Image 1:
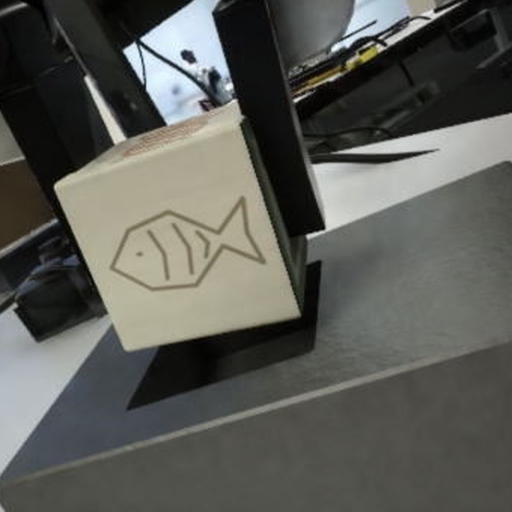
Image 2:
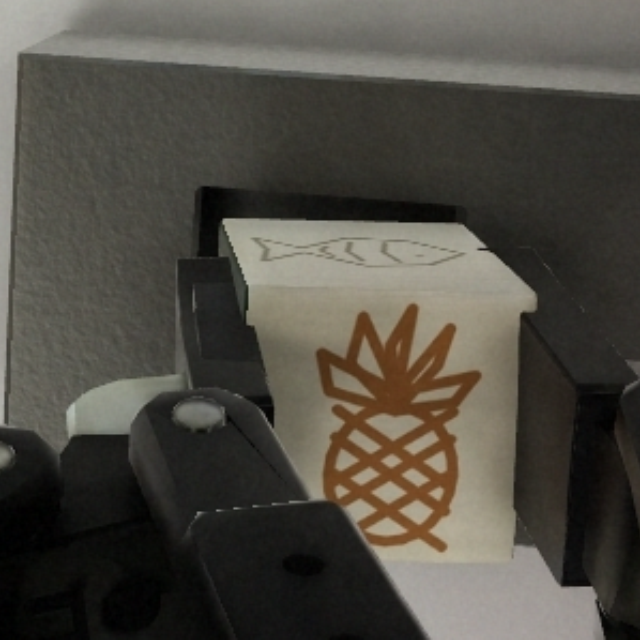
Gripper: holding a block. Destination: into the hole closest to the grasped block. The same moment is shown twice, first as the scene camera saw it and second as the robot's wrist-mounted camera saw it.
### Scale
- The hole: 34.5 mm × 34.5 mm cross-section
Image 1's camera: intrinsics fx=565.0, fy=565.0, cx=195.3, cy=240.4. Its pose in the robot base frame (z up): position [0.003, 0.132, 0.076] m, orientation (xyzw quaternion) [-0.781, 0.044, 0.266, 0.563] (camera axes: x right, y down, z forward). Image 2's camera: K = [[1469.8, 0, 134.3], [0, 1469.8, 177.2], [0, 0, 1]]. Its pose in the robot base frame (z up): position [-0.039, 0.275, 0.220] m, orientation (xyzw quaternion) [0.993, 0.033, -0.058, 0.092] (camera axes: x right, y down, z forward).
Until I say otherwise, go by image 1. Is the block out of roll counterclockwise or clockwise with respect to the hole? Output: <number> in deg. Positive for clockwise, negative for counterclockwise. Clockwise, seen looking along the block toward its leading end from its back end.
-1
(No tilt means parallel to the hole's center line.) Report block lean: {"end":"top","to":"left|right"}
{"end":"top","to":"right"}
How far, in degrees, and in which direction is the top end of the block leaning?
8° to the right
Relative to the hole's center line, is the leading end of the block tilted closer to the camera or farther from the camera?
farther
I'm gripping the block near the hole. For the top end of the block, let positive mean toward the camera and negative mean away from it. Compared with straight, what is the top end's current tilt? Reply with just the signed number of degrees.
4
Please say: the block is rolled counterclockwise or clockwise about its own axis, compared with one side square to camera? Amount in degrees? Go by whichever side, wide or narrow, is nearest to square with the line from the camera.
18 degrees clockwise
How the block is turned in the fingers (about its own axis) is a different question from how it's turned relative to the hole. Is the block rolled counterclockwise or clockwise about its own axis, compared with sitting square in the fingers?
clockwise
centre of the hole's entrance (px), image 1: (231, 328)
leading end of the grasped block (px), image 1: (224, 294)
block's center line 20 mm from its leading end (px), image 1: (188, 192)
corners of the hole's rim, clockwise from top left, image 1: (177, 313), (322, 258), (315, 351), (124, 412)
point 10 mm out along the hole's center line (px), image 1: (206, 283)
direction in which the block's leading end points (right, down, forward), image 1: [0.33, 0.90, 0.29]
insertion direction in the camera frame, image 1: [0.47, 0.86, 0.22]
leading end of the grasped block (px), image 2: (334, 337)
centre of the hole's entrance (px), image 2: (319, 326)
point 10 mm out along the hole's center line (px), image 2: (319, 349)
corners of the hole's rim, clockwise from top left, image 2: (194, 185), (468, 206), (442, 465), (178, 440)
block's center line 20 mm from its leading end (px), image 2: (365, 392)
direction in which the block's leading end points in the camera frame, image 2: [-0.04, -0.20, 0.98]
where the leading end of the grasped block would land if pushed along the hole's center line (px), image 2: (334, 323)
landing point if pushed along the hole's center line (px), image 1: (241, 323)
